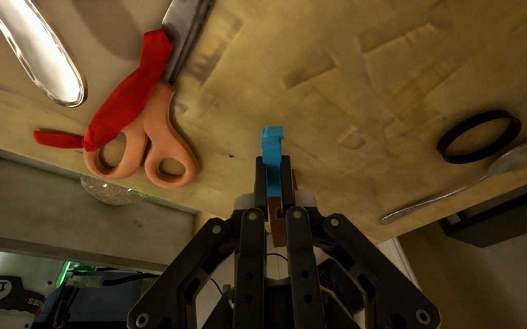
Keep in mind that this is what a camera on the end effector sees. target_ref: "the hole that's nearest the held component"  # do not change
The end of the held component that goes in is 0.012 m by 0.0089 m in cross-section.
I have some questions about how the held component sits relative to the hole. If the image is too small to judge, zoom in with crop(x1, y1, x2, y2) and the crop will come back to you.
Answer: crop(230, 140, 330, 240)
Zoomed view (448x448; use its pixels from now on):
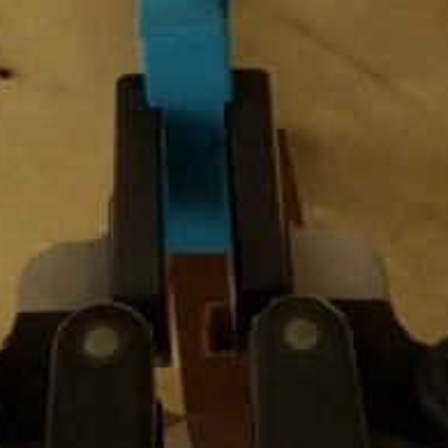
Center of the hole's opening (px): (240, 326)
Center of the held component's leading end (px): (201, 232)
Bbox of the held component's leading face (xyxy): [167, 210, 236, 255]
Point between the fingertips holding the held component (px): (194, 108)
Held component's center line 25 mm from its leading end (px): (194, 134)
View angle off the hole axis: 29°
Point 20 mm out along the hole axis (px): (235, 267)
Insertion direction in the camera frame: [0.11, 0.65, 0.75]
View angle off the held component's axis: 36°
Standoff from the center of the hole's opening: 28 mm
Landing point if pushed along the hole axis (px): (212, 316)
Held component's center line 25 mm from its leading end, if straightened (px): (189, 138)
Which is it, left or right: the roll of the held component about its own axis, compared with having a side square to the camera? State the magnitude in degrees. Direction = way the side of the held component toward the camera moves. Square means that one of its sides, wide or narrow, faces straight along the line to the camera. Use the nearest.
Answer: 3° left
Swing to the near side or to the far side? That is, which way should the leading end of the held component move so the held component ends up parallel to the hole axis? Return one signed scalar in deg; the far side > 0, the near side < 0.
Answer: 1
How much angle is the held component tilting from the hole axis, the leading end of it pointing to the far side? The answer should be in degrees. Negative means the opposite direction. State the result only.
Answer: -1
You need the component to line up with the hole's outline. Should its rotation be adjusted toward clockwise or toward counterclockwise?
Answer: It should be adjusted toward counterclockwise.
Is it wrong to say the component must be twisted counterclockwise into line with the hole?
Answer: No
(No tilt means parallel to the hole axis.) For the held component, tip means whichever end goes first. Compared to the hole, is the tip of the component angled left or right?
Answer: Left.
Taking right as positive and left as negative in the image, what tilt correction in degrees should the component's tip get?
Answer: 2°
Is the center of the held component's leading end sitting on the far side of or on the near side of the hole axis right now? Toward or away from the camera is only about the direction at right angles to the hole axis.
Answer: Far side
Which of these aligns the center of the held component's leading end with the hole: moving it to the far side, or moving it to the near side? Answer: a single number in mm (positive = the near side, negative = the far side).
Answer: 3
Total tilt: 2°
